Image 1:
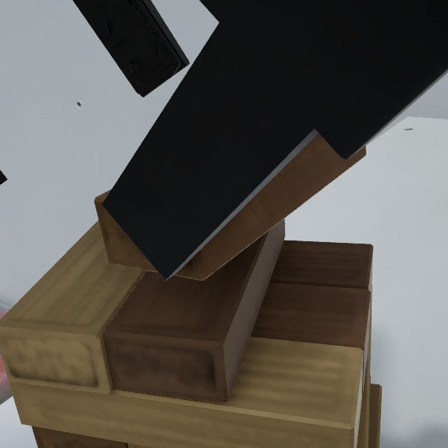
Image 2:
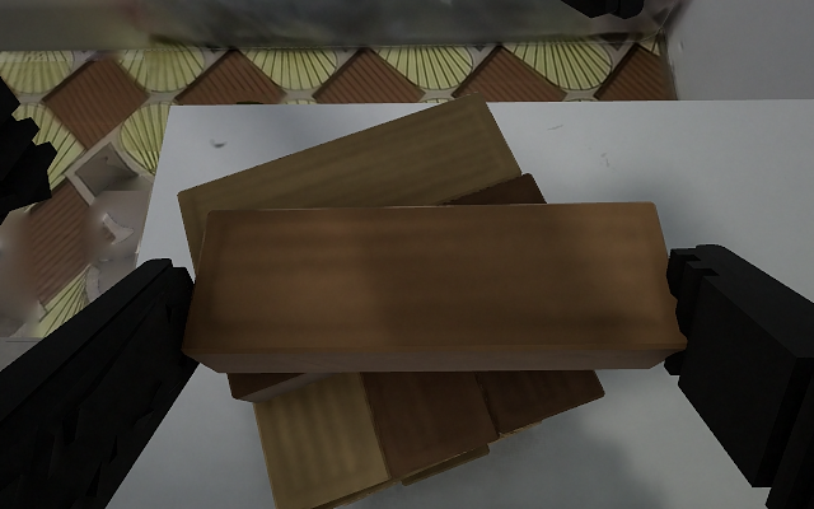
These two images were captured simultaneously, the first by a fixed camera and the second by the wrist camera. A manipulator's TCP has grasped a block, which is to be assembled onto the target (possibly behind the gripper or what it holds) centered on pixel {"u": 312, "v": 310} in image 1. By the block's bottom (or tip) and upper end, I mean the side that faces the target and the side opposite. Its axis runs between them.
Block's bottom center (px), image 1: [253, 204]
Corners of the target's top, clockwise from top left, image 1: [269, 280], [370, 286], [365, 346], [249, 335]
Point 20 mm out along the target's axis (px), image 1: [311, 224]
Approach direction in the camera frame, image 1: [0.11, 0.89, 0.45]
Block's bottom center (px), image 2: [429, 304]
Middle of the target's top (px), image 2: [427, 399]
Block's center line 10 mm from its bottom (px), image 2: [429, 280]
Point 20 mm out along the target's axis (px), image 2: [427, 390]
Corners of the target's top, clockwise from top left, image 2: [355, 364], [459, 326], [504, 437], [392, 480]
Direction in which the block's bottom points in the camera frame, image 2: [0.04, 0.43, 0.90]
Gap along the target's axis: 22 mm
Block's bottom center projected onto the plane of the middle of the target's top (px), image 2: [429, 331]
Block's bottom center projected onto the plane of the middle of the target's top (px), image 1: [258, 293]
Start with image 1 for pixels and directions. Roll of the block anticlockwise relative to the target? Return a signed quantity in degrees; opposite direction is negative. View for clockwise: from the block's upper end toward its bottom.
-19
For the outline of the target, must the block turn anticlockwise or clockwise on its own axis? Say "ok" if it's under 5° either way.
Anticlockwise
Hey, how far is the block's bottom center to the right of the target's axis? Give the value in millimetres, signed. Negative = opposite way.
-11
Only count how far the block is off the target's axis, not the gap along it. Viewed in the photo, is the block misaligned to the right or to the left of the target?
Left
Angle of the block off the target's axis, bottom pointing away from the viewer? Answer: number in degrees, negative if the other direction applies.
-3
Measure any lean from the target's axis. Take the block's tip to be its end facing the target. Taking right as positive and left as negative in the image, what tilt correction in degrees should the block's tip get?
-4°
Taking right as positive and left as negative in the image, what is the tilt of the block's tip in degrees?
4°
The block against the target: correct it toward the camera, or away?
toward the camera
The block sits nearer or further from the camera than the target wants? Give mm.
Further, 7 mm.
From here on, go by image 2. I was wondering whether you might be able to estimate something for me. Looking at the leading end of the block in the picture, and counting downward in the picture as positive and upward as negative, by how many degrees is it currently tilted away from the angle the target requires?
+5°
